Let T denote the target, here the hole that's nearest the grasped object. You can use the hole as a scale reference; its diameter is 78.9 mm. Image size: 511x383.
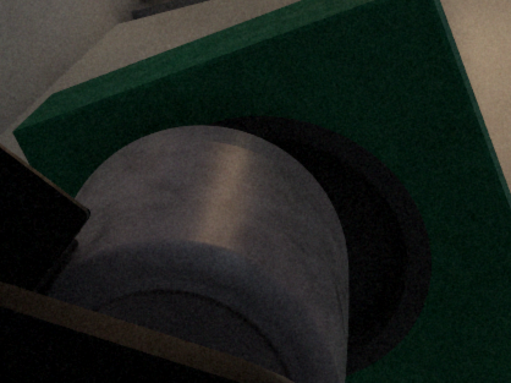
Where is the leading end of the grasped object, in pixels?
(201, 268)

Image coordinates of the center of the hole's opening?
(269, 259)

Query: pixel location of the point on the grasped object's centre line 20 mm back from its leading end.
(195, 293)

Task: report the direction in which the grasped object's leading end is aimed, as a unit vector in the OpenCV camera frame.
[0.06, -0.07, 1.00]

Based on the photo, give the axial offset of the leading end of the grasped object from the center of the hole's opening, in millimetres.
27.8

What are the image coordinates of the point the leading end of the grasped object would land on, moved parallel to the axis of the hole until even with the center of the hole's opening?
(222, 215)

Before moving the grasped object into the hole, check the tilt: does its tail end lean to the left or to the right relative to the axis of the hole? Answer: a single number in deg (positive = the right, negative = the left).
4

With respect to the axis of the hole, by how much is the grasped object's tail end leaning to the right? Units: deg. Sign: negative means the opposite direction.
4

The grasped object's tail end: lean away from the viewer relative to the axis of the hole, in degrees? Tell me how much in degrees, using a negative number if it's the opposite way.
-19

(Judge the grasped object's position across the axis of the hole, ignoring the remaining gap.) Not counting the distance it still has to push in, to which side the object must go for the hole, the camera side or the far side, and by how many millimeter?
To the far side, 8.9 mm.
